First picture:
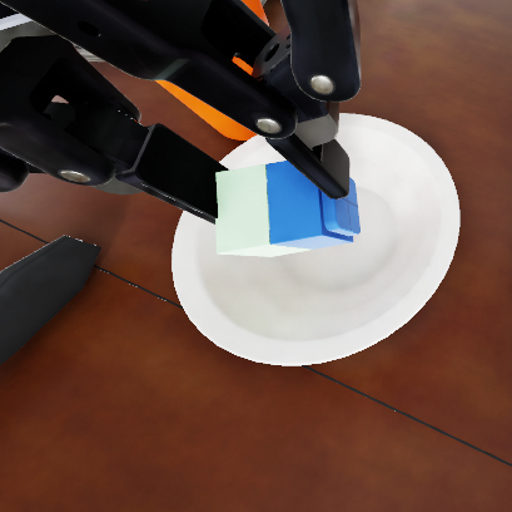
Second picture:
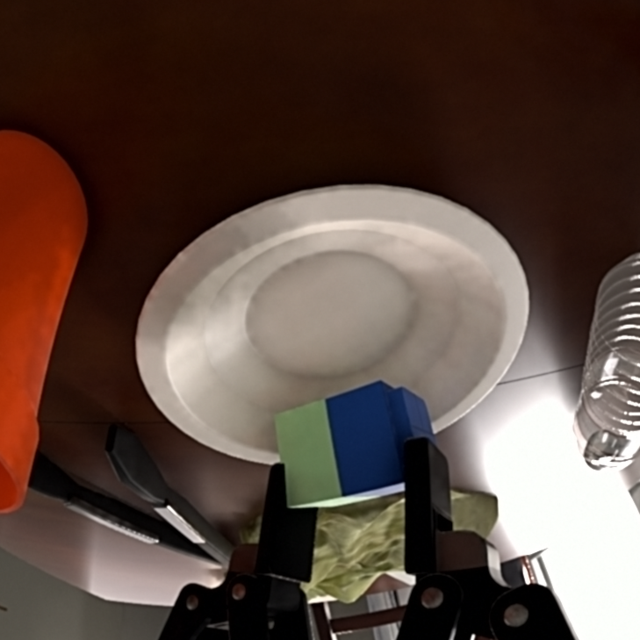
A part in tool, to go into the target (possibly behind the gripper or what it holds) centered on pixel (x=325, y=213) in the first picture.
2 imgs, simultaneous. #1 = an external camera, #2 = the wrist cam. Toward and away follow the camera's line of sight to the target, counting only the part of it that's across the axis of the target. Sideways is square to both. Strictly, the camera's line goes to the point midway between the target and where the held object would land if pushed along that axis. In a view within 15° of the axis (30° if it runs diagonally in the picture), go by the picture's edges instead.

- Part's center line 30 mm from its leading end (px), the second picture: [363, 492]
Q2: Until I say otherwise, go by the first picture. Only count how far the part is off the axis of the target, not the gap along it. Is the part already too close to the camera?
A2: Yes
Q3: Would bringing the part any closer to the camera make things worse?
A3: Yes
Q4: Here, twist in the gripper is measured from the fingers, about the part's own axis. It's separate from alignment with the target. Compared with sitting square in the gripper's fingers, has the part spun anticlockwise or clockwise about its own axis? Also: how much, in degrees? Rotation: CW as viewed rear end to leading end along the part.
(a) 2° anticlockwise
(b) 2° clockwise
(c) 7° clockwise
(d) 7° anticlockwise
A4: b
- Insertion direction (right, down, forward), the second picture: [-0.14, -0.61, 0.78]
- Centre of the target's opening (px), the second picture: [343, 374]
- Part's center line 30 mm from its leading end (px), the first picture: [269, 203]
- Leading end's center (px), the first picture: [310, 217]
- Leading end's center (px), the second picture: [346, 407]
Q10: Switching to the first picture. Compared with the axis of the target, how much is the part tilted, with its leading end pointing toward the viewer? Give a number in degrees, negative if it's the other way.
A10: -9
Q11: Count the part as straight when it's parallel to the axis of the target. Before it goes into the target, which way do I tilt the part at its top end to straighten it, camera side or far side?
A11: Far side
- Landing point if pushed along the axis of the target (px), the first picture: [317, 224]
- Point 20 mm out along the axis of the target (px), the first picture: [310, 193]
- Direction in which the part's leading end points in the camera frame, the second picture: [-0.16, -0.81, 0.57]
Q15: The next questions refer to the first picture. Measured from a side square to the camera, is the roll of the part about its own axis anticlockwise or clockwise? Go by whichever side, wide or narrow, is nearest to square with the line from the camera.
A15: Anticlockwise
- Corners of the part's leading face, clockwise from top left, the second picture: [274, 414], [380, 379], [413, 399], [321, 428]
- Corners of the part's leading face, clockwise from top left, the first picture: [268, 192], [347, 179], [354, 242], [272, 256]
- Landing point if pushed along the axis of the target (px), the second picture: [342, 387]
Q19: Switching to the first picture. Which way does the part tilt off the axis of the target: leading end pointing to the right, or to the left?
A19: Right
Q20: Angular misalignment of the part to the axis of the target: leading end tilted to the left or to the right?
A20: Right
